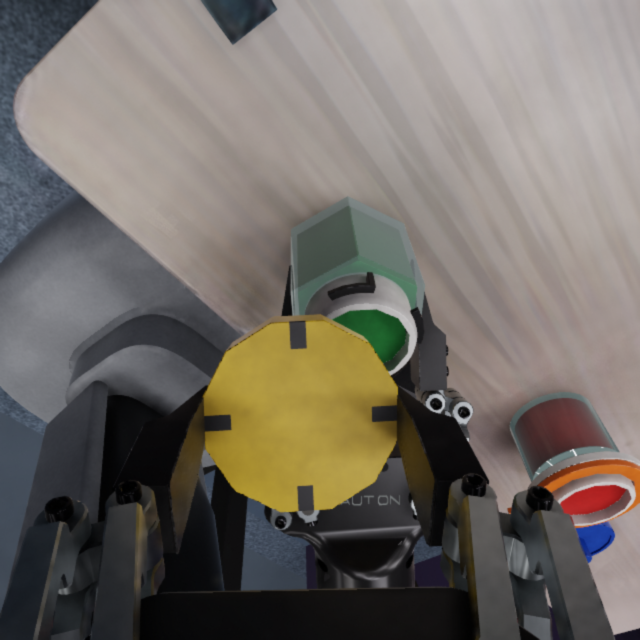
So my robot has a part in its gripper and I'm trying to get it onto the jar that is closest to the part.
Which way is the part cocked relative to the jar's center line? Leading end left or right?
left

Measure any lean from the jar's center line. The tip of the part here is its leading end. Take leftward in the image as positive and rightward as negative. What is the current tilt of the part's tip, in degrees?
3.5°

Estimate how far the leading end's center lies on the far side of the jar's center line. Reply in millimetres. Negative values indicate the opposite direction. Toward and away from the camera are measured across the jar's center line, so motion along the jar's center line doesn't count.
-7

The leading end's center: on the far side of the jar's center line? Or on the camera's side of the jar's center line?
camera's side

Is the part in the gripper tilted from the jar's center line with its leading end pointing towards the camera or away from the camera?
away

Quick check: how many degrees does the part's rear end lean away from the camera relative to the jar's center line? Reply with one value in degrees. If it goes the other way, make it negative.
-32.8

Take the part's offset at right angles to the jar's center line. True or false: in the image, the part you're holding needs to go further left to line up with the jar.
False

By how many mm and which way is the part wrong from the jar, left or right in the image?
24 mm left

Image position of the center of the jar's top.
(361, 346)

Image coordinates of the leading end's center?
(301, 402)

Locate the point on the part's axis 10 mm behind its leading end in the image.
(301, 410)

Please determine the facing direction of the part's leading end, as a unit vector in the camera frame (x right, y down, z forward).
[-0.05, -0.11, 0.99]

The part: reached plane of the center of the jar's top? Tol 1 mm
no

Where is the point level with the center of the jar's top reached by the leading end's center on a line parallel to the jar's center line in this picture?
(300, 339)
